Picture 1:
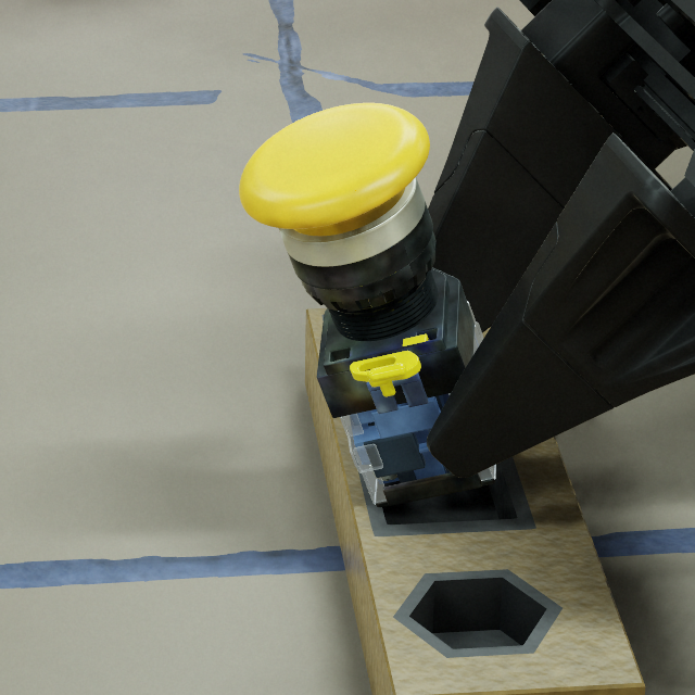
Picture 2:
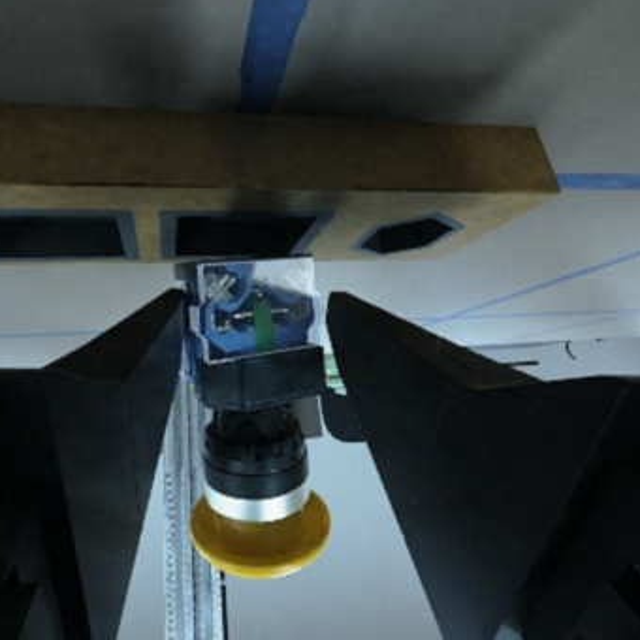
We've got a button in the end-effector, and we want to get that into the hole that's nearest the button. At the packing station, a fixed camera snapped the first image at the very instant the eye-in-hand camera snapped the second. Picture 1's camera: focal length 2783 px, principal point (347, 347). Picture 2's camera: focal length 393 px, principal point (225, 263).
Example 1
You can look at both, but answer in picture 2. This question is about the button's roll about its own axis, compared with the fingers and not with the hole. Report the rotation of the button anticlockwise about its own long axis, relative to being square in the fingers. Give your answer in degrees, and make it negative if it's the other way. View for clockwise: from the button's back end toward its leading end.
-19

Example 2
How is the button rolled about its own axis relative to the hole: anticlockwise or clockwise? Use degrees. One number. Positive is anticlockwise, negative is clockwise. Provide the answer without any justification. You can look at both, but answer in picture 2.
-11

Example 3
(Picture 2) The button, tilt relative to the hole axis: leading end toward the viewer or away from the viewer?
Toward

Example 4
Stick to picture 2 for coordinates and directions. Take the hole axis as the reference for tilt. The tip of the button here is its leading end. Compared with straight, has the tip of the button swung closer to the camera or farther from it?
closer

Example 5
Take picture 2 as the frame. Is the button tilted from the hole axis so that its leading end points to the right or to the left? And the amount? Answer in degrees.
1° right

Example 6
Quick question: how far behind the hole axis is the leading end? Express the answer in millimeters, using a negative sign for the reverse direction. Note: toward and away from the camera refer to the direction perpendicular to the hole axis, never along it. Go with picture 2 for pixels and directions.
0.1
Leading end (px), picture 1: (438, 449)
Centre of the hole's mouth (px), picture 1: (439, 475)
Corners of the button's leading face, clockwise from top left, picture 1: (382, 414), (500, 388), (497, 486), (374, 512)
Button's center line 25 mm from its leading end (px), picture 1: (403, 355)
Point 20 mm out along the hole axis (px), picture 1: (442, 392)
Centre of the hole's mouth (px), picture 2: (240, 238)
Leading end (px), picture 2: (239, 258)
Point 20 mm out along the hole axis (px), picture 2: (246, 306)
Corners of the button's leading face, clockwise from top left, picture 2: (170, 263), (195, 260), (316, 252), (270, 257)
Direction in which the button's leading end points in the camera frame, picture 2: [-0.07, -1.00, 0.01]
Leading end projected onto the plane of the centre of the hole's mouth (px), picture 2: (237, 238)
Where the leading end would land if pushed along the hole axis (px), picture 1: (437, 474)

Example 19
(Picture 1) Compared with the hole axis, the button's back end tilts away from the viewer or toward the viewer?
Toward

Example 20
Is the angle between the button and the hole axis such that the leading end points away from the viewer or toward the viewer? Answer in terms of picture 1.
Away
